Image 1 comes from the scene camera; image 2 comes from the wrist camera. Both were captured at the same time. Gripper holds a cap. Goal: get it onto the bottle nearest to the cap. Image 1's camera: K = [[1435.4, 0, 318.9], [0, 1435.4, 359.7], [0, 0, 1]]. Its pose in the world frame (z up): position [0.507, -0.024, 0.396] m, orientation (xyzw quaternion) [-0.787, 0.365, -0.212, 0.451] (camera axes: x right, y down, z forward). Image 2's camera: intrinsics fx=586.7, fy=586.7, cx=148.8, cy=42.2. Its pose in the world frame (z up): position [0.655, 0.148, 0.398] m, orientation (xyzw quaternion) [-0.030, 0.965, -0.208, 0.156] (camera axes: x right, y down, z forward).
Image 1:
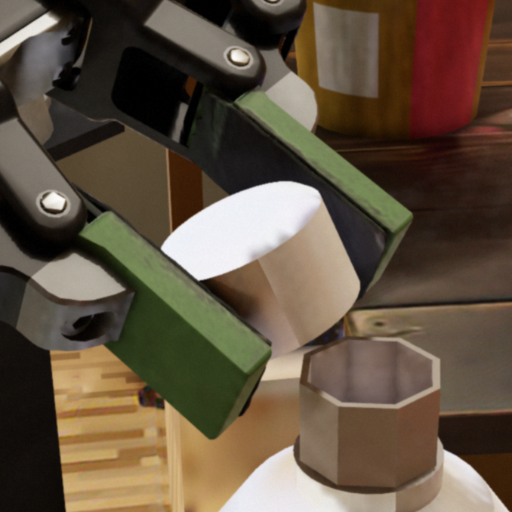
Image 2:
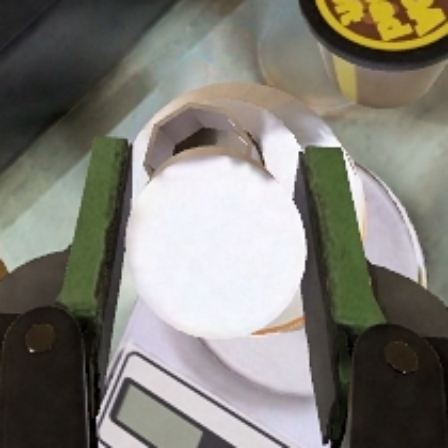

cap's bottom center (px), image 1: (278, 316)
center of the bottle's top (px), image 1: (370, 370)
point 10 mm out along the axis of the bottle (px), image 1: (371, 323)
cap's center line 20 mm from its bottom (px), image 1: (232, 224)
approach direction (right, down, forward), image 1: [0.00, 0.86, 0.50]
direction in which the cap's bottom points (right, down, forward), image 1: [0.39, 0.81, 0.43]
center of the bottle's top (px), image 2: (197, 154)
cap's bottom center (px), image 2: (212, 223)
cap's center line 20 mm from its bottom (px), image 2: (214, 248)
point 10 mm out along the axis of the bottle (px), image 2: (187, 144)
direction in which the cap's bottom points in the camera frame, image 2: [0.09, 0.08, 0.99]
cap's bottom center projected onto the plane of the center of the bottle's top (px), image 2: (219, 228)
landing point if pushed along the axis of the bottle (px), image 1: (278, 355)
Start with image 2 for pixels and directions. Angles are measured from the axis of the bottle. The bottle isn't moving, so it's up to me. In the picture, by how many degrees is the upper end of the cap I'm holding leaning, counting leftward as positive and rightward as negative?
-11°
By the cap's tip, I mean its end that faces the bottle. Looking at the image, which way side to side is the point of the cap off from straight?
Left
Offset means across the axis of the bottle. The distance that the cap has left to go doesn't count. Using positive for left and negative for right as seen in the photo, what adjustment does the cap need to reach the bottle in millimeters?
+5 mm
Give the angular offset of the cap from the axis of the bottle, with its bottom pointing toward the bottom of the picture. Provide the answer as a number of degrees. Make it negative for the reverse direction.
-21
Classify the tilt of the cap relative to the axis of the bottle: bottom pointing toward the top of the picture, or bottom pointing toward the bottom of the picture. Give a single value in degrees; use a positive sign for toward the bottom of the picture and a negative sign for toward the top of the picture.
-21
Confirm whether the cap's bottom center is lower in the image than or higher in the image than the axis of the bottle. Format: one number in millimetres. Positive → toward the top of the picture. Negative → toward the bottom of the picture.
-17
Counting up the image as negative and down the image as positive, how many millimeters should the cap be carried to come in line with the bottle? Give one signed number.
-17 mm
